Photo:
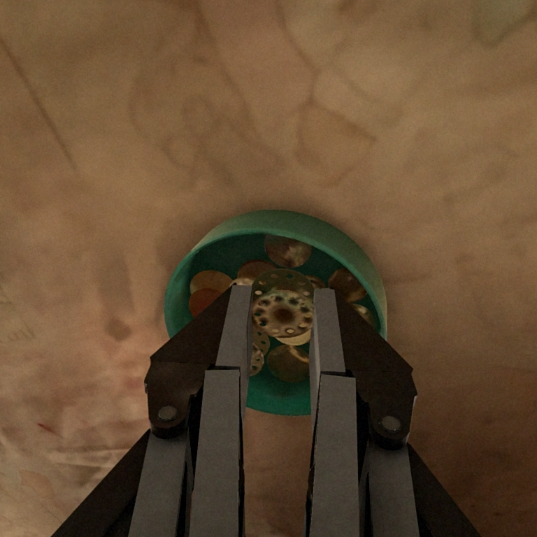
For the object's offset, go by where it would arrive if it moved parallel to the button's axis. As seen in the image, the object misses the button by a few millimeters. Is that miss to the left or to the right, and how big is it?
To the right, 4.4 mm
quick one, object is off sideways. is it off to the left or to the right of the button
to the right
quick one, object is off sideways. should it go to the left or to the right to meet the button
to the left
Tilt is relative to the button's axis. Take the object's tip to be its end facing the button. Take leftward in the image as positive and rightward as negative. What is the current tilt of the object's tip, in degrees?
13°
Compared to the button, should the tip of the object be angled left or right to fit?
Right.
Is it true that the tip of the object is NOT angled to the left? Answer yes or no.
no
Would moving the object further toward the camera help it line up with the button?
Yes
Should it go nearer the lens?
Yes
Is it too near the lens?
No
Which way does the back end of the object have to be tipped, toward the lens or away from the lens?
Toward the lens
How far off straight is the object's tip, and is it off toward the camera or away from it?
5°, toward the camera
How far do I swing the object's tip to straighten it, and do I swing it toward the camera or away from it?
5°, away from the camera
